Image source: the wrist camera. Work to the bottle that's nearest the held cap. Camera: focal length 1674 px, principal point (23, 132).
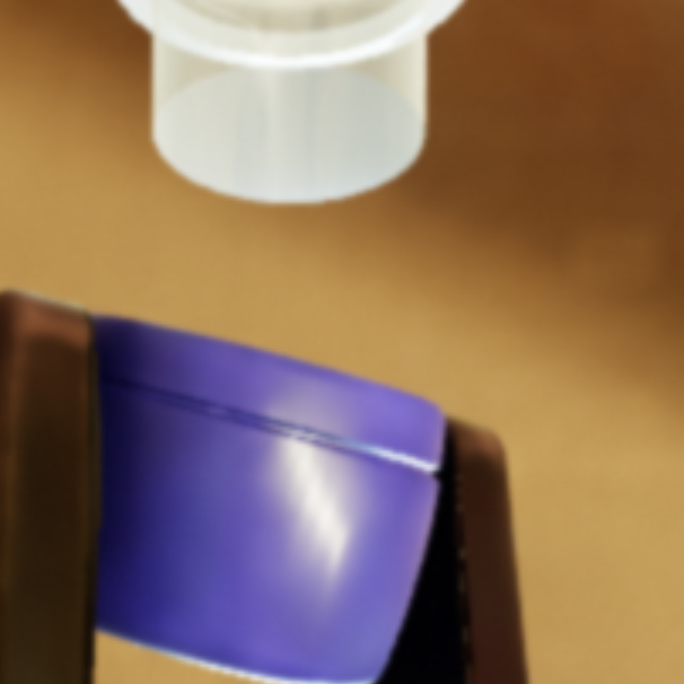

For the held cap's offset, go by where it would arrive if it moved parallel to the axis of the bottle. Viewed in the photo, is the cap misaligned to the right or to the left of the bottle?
Left
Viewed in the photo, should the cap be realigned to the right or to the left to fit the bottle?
Right
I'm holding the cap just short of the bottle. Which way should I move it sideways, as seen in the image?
Right.
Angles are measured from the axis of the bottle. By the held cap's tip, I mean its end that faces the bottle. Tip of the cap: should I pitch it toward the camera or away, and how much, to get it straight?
Away, 20°
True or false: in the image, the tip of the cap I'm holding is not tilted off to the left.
True
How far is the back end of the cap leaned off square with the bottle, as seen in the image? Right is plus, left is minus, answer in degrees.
-13°
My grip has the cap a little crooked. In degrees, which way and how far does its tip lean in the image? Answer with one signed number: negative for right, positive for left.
-13°
